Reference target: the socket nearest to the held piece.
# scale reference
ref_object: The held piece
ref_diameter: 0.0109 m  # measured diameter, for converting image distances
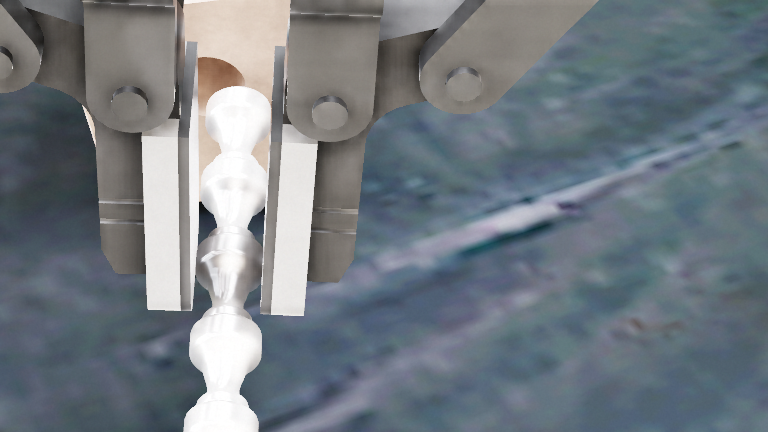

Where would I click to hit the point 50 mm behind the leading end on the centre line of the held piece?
x=226, y=341

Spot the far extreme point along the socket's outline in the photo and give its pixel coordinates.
x=205, y=116

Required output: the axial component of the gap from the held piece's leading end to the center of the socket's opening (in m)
0.0128 m

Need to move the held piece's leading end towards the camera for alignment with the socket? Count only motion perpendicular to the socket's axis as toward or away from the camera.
no

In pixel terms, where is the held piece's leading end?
x=238, y=107

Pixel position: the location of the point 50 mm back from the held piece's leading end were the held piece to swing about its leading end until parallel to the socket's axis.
x=220, y=323

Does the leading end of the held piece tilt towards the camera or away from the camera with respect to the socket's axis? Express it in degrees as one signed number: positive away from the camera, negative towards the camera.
-5

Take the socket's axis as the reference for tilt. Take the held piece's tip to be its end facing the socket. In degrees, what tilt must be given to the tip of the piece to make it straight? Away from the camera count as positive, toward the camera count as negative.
+5°

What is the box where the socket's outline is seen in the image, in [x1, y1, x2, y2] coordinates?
[169, 57, 246, 116]

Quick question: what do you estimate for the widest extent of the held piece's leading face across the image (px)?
65 px

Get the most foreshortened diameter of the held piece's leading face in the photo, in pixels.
45 px

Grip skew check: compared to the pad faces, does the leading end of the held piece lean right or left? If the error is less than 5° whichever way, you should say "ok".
ok

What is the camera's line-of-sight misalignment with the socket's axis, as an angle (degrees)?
40°

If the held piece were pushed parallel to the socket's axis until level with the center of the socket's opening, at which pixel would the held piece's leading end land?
x=242, y=59

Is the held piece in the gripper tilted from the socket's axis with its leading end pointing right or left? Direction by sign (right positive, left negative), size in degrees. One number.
-1

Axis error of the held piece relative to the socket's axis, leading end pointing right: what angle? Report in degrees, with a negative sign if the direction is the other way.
-1

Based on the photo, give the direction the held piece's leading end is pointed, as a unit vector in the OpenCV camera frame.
[-0.01, -0.75, 0.66]
